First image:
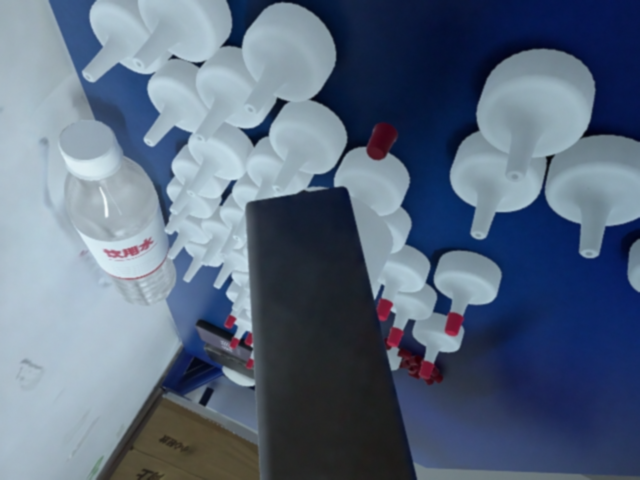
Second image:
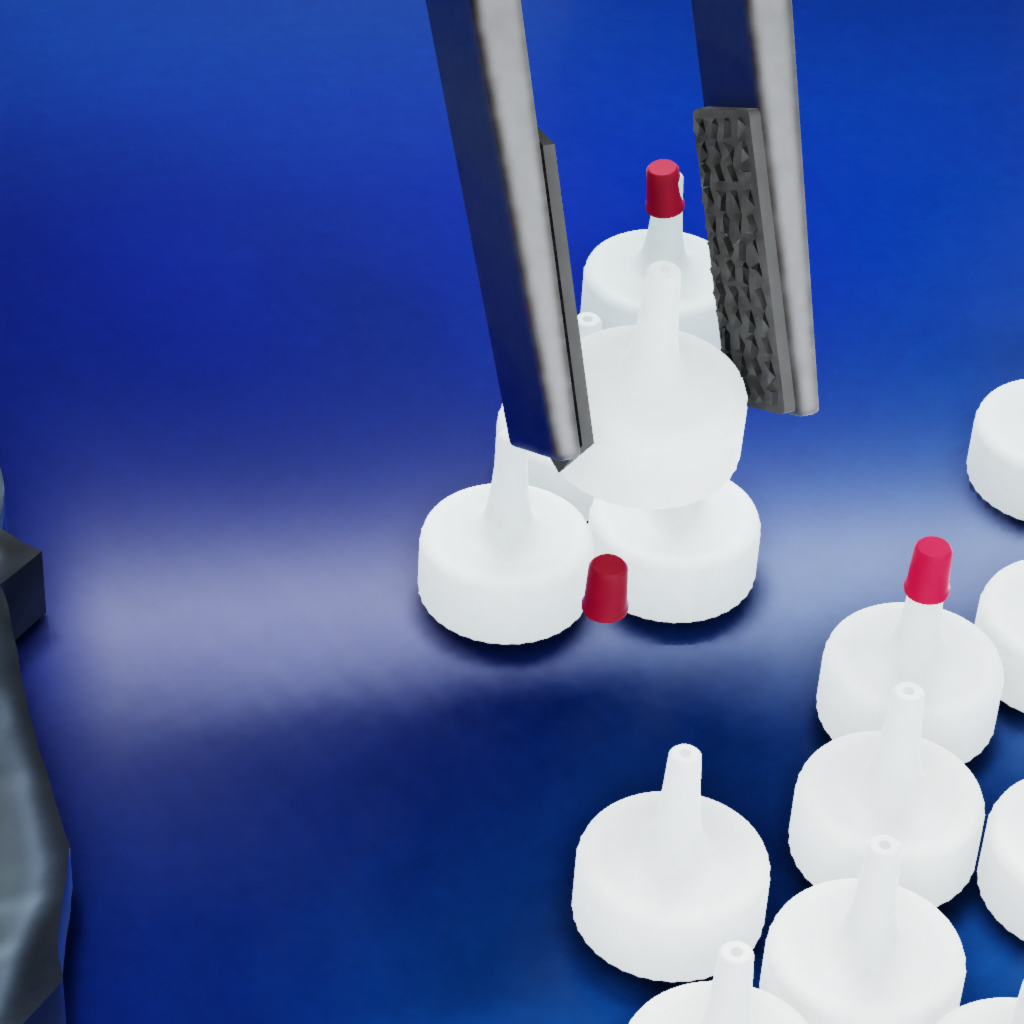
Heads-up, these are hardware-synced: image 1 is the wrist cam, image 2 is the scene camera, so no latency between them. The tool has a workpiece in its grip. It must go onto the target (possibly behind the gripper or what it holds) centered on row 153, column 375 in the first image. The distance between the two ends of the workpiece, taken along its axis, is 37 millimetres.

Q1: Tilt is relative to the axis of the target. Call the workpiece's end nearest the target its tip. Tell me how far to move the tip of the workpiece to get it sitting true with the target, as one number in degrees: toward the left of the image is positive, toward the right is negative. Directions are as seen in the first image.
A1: 3°
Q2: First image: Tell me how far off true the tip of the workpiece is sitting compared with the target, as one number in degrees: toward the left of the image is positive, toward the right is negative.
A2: -3°
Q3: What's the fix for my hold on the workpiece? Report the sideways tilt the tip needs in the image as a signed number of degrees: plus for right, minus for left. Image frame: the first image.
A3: -3°
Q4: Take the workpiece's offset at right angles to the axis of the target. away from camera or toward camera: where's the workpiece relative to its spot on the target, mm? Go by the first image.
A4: away from camera, 4.0 mm
